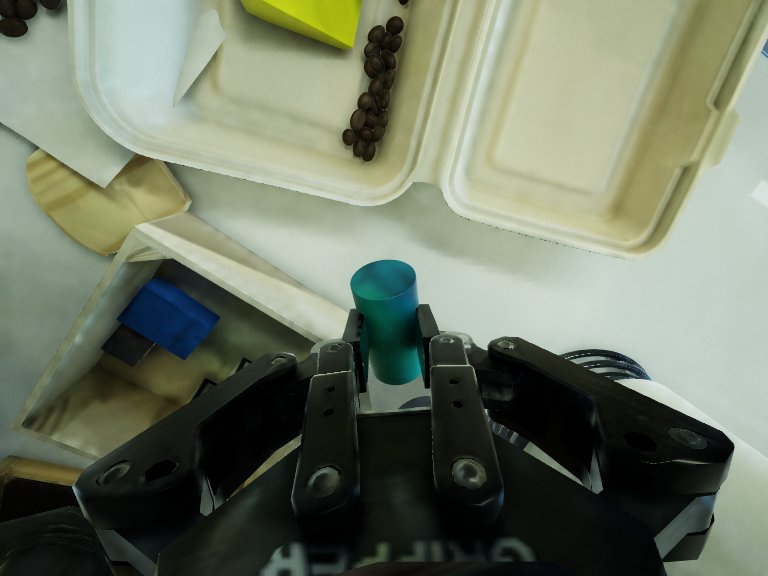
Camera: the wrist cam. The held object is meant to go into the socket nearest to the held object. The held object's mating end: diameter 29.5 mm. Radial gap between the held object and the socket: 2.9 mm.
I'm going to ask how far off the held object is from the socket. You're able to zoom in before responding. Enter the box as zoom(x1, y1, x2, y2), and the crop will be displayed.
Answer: zoom(290, 260, 530, 500)
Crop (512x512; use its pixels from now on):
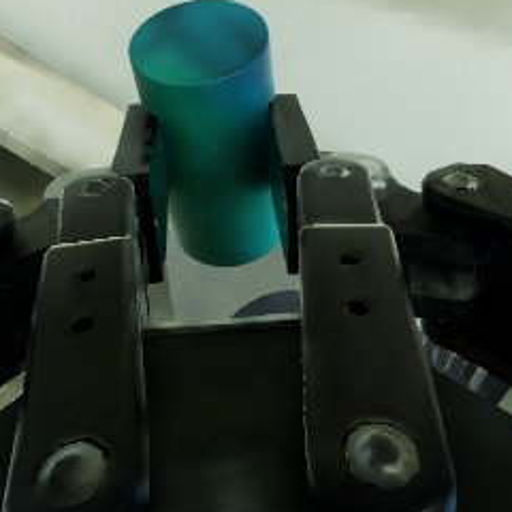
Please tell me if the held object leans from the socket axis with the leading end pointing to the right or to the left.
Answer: Left
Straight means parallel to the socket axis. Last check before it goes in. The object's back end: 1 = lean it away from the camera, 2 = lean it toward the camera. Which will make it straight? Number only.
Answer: 1
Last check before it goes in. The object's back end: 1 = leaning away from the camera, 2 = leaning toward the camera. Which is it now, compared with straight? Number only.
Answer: 2
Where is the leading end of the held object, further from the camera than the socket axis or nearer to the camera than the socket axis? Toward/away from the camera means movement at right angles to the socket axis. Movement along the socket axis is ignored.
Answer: Further
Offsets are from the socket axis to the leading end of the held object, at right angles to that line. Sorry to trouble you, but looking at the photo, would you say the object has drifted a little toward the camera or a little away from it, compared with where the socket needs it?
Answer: away
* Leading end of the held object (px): (229, 219)
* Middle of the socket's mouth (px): (271, 339)
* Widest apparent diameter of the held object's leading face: 115 px
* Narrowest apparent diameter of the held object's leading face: 91 px
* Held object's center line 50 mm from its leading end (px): (202, 70)
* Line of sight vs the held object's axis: 39°
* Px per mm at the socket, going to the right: 3.7
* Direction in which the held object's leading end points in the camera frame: [0.14, 0.78, 0.62]
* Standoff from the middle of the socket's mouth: 37 mm
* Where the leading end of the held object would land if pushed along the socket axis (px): (282, 321)
